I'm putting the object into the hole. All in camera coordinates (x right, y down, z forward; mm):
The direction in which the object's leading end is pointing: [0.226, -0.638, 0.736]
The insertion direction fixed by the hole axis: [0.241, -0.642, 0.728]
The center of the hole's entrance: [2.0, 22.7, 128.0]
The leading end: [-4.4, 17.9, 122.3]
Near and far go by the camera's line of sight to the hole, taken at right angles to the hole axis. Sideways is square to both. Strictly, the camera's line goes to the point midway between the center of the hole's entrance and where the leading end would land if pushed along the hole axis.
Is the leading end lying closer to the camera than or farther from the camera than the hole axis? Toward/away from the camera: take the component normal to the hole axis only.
closer
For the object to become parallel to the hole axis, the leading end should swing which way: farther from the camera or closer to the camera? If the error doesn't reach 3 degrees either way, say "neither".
neither
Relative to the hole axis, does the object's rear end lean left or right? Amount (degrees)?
1 degree right
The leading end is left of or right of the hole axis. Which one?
left
